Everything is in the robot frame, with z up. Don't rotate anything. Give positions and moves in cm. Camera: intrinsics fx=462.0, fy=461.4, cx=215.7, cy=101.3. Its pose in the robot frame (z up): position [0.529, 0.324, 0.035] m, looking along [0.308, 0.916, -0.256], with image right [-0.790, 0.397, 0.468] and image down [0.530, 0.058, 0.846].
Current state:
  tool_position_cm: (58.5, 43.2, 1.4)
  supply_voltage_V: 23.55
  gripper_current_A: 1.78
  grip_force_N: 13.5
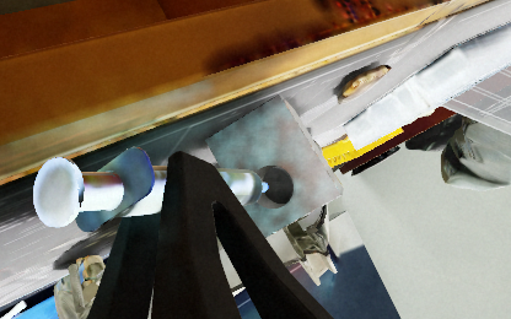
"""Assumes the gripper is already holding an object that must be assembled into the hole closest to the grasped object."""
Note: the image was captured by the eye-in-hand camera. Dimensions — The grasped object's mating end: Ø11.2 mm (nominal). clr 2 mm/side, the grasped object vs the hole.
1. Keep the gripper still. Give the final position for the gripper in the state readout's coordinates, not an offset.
(58.5, 43.2, 1.4)
